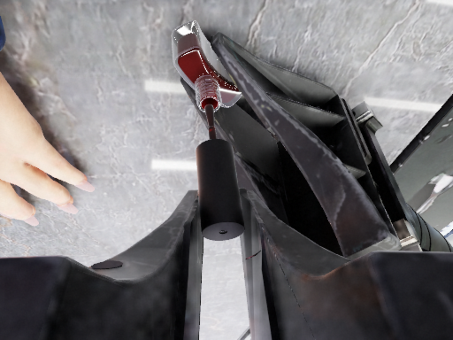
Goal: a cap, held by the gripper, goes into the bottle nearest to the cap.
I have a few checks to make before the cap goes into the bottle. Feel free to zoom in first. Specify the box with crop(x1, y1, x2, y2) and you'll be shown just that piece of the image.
crop(160, 70, 260, 170)
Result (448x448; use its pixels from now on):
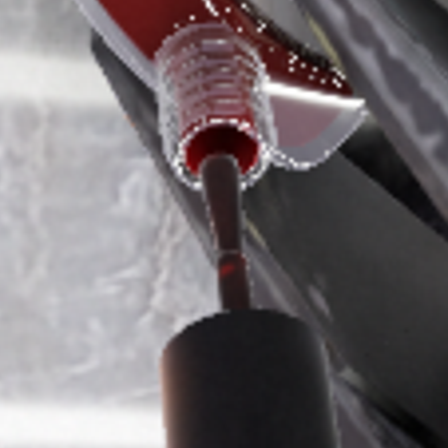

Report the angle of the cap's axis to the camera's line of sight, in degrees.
45°

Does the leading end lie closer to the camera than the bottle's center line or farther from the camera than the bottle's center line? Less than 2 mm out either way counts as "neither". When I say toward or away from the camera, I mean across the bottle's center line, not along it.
Closer

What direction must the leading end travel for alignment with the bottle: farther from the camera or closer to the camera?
Farther

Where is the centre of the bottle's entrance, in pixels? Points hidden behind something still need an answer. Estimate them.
[221, 153]

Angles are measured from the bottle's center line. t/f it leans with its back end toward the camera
false

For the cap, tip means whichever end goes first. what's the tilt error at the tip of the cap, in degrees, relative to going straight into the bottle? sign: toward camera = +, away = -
+3°

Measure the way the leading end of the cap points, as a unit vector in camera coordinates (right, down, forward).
[-0.11, -0.81, 0.57]

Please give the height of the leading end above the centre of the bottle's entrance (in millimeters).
6.7 mm

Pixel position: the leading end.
[218, 163]

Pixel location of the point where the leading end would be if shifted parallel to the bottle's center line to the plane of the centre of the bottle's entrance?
[214, 118]

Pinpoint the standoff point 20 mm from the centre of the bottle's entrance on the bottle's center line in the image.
[236, 293]

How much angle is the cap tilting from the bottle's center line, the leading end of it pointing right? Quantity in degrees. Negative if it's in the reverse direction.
0
